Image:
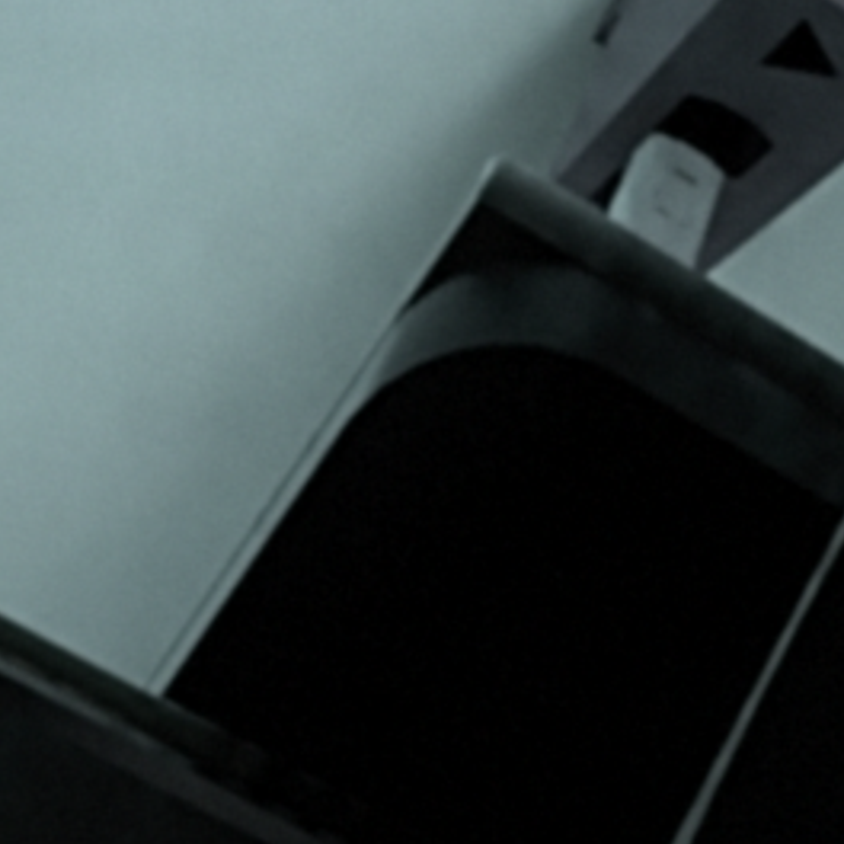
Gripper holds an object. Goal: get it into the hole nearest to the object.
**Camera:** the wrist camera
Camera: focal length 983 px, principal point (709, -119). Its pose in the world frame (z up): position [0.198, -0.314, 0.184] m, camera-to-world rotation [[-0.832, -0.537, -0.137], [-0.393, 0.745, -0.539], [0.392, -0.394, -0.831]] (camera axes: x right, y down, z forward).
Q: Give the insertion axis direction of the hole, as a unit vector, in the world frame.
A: [0.00, -0.93, -0.37]
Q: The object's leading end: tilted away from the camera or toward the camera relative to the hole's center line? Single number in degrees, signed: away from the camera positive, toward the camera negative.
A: -4
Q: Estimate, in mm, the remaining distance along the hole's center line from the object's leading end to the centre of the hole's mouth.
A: 4 mm
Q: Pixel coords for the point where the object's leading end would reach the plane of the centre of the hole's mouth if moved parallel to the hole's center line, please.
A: (687, 142)
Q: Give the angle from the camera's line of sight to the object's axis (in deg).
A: 56°
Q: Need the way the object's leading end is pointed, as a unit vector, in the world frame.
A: [-0.03, -0.96, -0.29]
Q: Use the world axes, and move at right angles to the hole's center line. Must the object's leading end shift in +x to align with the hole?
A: No
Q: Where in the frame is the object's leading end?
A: (680, 163)
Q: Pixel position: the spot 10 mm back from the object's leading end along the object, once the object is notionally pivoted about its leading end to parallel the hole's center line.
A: (660, 227)
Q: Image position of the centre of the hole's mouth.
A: (715, 136)
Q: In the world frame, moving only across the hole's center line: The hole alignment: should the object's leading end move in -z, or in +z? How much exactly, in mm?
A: +z, 4 mm
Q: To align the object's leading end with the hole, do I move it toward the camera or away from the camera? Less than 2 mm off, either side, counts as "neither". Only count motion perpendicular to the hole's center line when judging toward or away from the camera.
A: Toward
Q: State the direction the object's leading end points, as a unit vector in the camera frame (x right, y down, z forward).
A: [0.29, -0.58, 0.76]
